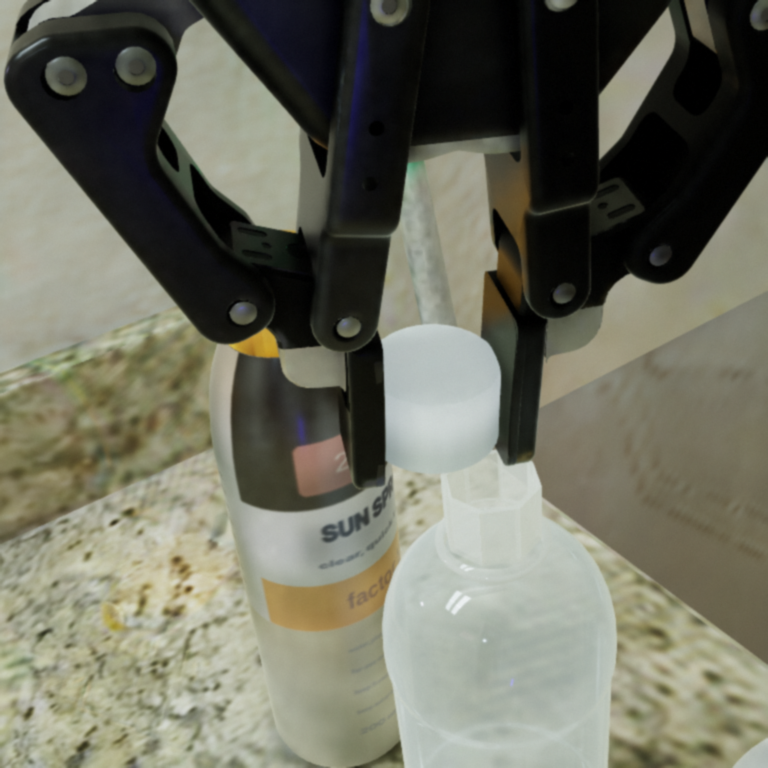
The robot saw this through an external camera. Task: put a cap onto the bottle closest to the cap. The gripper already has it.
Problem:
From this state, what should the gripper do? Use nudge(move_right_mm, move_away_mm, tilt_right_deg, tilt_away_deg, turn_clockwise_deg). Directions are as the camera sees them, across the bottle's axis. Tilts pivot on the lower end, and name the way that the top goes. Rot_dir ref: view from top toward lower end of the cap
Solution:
nudge(12.0, 4.0, -5, 4, 0)
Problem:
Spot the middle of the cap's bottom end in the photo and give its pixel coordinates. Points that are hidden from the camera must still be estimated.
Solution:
(432, 429)
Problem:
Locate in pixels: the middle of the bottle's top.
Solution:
(489, 480)
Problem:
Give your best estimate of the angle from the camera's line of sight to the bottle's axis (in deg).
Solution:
50
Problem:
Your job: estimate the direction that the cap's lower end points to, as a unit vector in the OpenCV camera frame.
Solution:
[0.02, 0.79, 0.62]
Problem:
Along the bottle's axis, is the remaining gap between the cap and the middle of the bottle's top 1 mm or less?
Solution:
no
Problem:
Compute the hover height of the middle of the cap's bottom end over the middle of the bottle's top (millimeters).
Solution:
18.9
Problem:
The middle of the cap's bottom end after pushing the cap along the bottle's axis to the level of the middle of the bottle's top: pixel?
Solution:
(438, 494)
